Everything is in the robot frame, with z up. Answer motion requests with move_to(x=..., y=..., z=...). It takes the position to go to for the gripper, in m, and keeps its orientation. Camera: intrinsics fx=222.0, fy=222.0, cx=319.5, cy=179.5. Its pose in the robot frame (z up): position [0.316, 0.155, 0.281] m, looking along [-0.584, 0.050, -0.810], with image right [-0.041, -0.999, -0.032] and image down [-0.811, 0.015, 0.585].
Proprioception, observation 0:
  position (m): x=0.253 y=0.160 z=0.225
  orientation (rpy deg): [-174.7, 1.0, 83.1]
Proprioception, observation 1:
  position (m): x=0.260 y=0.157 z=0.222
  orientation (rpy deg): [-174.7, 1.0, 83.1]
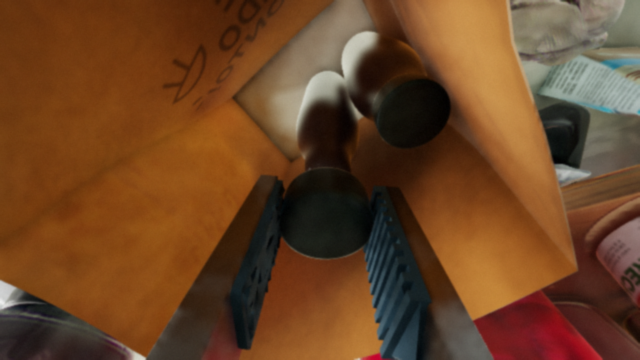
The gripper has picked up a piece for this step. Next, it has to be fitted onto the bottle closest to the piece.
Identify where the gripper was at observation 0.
x=0.253 y=0.160 z=0.225
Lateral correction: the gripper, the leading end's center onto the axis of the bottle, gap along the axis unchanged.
move_to(x=0.246, y=0.157, z=0.222)
